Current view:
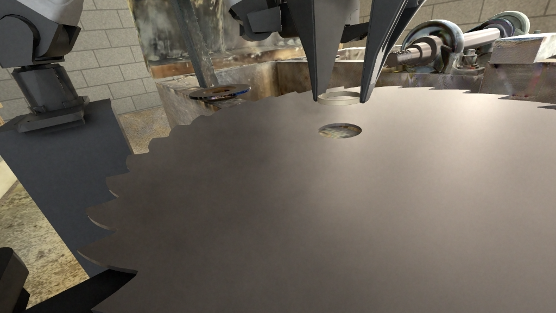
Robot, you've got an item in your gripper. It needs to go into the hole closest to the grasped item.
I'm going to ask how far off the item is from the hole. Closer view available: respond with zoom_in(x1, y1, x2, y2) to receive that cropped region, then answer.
zoom_in(270, 70, 370, 170)
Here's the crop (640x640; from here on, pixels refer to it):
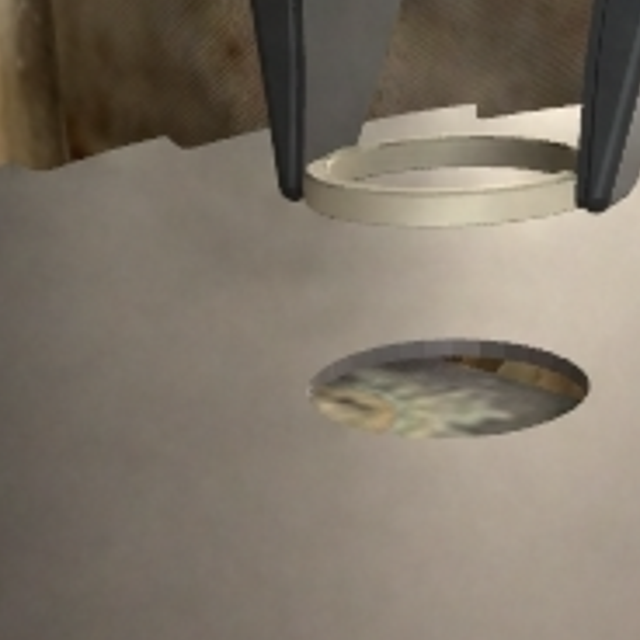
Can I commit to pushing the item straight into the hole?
Yes. It's lined up and straight, so push it straight in.
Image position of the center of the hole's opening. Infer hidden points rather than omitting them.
(445, 385)
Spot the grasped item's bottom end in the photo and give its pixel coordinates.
(449, 192)
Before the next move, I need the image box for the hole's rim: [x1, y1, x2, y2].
[307, 339, 589, 438]
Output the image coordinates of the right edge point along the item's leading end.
(602, 187)
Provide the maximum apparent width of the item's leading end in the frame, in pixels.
298 px
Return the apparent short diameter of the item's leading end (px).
64 px
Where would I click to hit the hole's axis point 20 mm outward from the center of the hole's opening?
(447, 208)
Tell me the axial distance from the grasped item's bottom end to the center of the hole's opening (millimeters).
21.5 mm
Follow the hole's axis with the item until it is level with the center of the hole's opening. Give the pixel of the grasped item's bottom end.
(447, 384)
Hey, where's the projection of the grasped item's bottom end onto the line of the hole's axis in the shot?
(447, 193)
